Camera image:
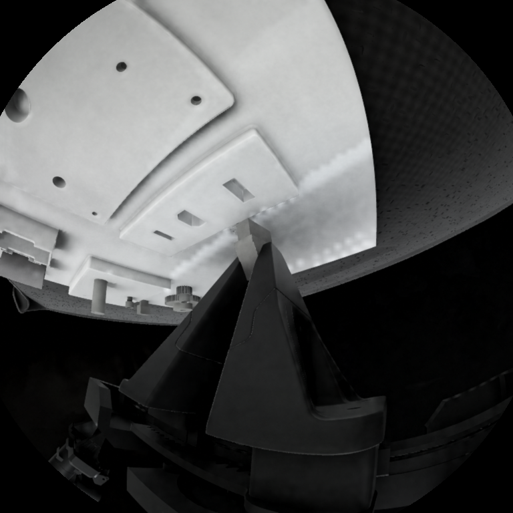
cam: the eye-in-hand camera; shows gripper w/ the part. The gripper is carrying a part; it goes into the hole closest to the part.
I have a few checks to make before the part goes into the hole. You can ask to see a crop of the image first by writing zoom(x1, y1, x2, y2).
zoom(210, 150, 320, 260)
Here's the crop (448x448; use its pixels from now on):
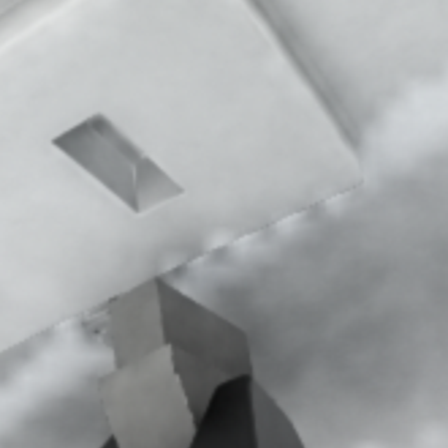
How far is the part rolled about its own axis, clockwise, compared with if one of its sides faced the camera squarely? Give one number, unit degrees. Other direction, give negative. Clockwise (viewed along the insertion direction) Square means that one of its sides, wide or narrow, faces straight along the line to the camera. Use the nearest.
-32
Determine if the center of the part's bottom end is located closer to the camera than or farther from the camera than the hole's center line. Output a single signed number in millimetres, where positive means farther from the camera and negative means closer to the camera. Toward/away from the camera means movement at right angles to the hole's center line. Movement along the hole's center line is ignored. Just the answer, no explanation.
3.5
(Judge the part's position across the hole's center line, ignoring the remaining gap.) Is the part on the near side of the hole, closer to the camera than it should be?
No
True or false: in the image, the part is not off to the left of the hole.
True
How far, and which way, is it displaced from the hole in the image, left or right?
4.8 mm right
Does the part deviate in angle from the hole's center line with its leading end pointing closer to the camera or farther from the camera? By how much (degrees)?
closer, 1°
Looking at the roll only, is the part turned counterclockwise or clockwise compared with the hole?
counterclockwise
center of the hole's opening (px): (121, 168)
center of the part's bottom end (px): (180, 318)
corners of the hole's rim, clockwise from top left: (50, 142), (99, 112), (185, 192), (139, 216)
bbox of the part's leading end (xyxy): [108, 276, 245, 352]
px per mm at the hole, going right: 7.8
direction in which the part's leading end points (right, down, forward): [-0.14, -0.92, 0.38]
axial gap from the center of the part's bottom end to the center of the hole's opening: 21.7 mm
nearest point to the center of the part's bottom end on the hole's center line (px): (137, 307)
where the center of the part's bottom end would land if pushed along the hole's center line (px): (160, 180)
